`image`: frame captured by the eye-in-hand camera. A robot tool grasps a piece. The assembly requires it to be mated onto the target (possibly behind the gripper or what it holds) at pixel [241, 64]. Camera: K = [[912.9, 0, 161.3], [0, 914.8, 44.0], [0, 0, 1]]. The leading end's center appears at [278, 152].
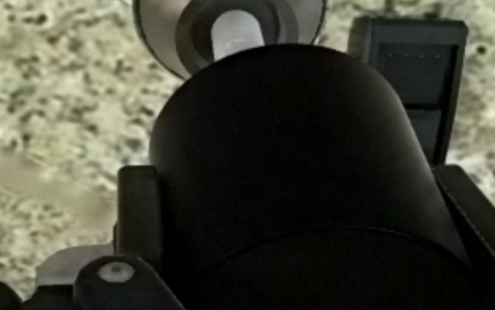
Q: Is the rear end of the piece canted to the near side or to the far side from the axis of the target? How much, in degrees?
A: far side, 6°
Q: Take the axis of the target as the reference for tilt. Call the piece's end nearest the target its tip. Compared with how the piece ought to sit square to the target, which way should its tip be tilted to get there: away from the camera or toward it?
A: Away from the camera
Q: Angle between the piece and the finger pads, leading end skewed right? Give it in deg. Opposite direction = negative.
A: -1
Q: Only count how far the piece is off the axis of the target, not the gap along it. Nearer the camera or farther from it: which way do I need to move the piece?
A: Nearer the camera.
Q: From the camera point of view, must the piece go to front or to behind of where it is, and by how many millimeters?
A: To front, 3 mm
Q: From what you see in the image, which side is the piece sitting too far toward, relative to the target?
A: The right
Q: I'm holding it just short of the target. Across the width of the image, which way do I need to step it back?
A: To the left.
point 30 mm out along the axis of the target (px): [255, 136]
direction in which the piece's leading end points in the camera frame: [-0.04, -0.54, 0.84]
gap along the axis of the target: 32 mm
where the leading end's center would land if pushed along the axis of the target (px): [260, 73]
